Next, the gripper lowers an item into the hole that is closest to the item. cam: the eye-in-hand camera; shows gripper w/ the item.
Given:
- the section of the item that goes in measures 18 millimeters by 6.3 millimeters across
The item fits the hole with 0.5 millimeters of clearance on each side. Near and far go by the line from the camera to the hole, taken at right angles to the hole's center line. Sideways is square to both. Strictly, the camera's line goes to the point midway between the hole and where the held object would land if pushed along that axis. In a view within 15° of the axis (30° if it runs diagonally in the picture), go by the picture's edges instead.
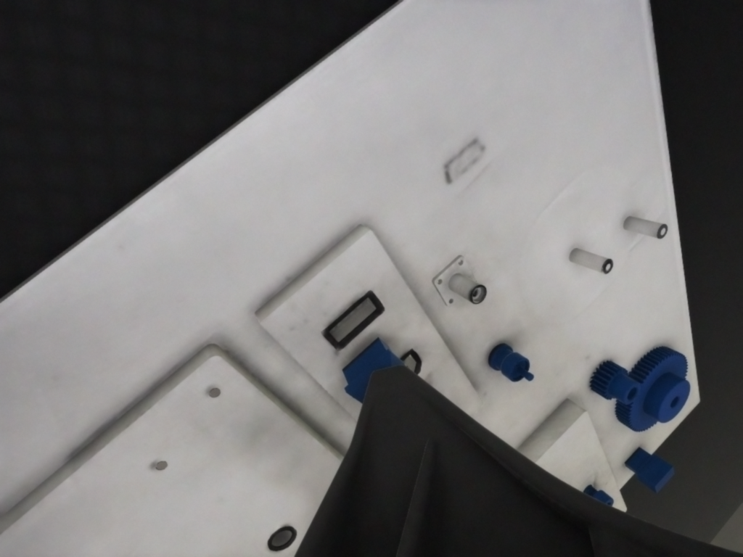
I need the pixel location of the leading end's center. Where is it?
[365, 357]
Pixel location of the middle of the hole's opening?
[353, 320]
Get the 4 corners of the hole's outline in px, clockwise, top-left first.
[328, 331], [368, 296], [377, 309], [339, 343]
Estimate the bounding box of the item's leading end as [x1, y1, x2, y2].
[341, 336, 388, 377]
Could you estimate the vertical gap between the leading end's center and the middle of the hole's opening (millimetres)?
7.5
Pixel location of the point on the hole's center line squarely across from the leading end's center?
[362, 329]
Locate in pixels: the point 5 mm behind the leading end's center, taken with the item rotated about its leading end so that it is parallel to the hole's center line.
[371, 364]
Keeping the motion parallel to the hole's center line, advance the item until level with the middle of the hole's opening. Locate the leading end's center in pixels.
[356, 348]
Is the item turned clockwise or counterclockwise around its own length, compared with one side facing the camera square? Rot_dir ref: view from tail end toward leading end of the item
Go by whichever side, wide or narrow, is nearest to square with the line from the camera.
Counterclockwise
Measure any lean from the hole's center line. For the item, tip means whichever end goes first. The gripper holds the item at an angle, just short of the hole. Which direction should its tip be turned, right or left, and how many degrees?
Left, 10 degrees
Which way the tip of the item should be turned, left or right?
It should be turned to the left.
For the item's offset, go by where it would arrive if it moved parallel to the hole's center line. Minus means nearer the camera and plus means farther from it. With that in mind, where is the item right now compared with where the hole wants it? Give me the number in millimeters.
+10.3 mm
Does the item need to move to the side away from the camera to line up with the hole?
No
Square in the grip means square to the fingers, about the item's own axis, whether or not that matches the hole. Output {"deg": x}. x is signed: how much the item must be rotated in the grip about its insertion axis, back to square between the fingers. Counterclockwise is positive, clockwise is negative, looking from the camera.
{"deg": -8}
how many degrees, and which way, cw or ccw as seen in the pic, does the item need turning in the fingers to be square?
8° cw
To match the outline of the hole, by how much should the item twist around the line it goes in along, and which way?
Clockwise, 9°.
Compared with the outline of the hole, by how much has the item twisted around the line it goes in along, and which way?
Anticlockwise, 9°.
